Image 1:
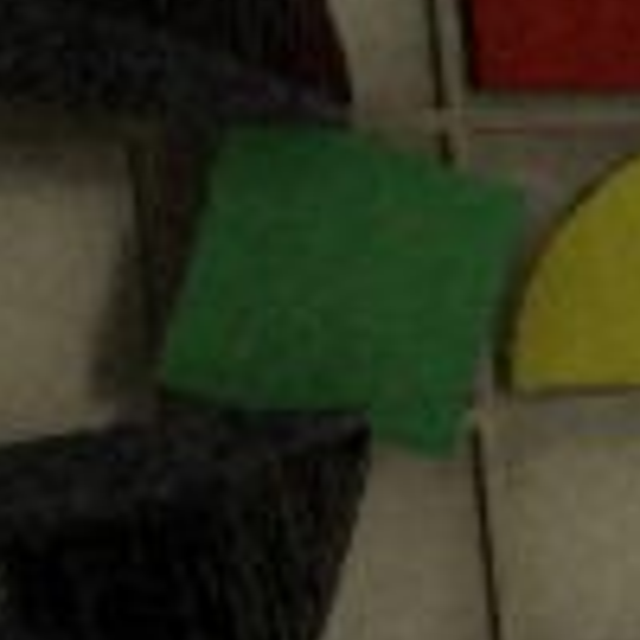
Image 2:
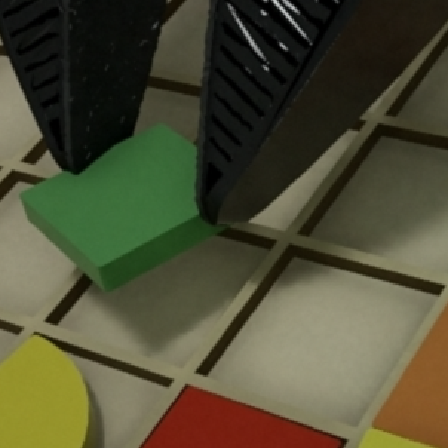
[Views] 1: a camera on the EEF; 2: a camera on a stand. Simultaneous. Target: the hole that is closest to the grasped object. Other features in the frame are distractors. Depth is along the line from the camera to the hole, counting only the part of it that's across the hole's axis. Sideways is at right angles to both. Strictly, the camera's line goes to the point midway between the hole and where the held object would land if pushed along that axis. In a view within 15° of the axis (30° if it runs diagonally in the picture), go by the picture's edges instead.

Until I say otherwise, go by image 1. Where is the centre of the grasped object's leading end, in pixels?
(341, 284)
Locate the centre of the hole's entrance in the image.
(324, 278)
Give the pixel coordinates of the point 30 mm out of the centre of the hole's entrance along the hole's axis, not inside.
(421, 271)
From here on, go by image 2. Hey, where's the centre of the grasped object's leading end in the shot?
(139, 215)
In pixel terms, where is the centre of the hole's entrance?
(161, 280)
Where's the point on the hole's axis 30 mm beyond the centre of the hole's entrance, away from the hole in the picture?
(98, 141)
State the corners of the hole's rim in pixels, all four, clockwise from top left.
(142, 202), (279, 240), (182, 370), (42, 321)
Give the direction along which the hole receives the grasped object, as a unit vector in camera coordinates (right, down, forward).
[0.22, 0.70, 0.67]
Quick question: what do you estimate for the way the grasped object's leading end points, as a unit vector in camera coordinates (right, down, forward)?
[0.15, 0.80, 0.58]
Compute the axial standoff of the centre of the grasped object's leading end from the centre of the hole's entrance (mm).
12.8
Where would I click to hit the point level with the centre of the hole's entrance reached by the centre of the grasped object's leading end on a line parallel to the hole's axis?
(164, 271)
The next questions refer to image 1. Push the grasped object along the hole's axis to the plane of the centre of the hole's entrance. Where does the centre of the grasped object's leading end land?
(304, 286)
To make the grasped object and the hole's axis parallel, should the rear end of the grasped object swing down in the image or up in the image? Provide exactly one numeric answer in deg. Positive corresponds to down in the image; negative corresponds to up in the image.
0
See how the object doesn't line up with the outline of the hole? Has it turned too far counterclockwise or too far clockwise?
clockwise
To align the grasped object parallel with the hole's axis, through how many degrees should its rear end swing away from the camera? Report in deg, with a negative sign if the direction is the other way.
+9
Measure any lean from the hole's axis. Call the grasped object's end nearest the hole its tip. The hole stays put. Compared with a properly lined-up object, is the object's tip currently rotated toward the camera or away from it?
The tip is rotated 9° away from the camera.
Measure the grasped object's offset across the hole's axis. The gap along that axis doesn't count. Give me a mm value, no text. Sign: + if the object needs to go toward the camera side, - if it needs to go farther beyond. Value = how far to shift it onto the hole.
-2.0
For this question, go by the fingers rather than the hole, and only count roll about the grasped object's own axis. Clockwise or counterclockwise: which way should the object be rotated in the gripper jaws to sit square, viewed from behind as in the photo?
Counterclockwise
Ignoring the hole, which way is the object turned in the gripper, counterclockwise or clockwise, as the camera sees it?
It's turned clockwise in the gripper.
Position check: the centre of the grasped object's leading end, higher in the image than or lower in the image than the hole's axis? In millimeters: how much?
0.7 mm lower
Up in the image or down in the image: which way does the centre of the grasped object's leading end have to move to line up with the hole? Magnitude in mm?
0.7 mm up
